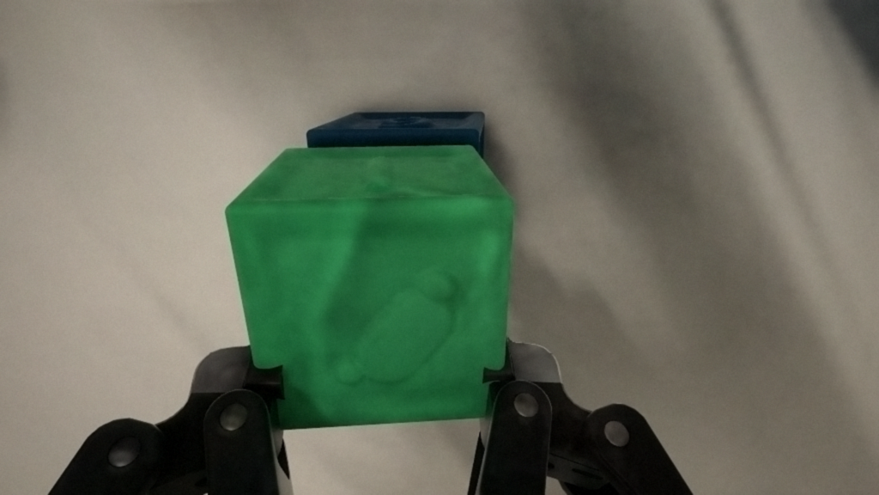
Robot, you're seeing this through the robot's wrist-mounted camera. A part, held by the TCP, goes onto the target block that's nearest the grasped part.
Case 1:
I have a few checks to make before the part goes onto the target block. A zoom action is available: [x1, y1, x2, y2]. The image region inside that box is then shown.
[180, 50, 500, 370]
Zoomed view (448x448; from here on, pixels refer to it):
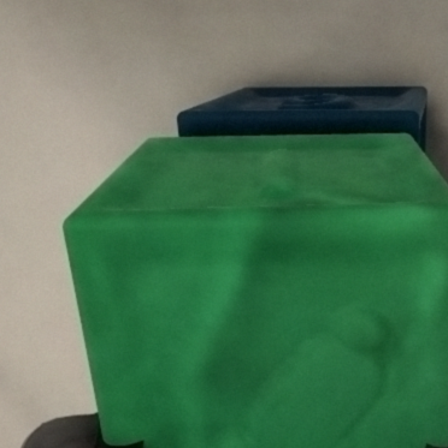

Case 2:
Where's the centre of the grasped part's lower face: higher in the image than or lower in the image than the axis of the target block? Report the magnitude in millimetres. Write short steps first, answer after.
Leading end at [287, 255], target block at [299, 230]
Gap along the axis ≈ 11.0 mm
Pushed straight on, it lands at [297, 239]
Its miss has a component of 9.5 px toward the bottom of the picture
Scale that way ≈ 4.03 px/mm
Offset = 9.5 / 4.03 = 2.4 mm
=> 2.4 mm lower

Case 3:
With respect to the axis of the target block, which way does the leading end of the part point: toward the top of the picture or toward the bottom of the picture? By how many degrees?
1° up

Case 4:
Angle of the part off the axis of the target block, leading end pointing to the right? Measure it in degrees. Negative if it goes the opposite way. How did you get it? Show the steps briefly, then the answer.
Leading end at [287, 255]
50 mm back along its center line: [278, 376]
If it were straight, that would be at [212, 369]
The difference has a component of 64.0 px to the right
At about 6.41 px/mm, that's 64.0 / 6.41 = 10.0 mm
Its rear end leans asin(10.0 / 50) = 12° that way, so its leading end points to the left
=> -12

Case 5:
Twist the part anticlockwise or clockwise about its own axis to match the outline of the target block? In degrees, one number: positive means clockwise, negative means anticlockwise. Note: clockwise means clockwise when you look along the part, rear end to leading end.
-1

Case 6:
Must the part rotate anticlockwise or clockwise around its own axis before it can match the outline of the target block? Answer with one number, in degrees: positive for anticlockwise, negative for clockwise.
1
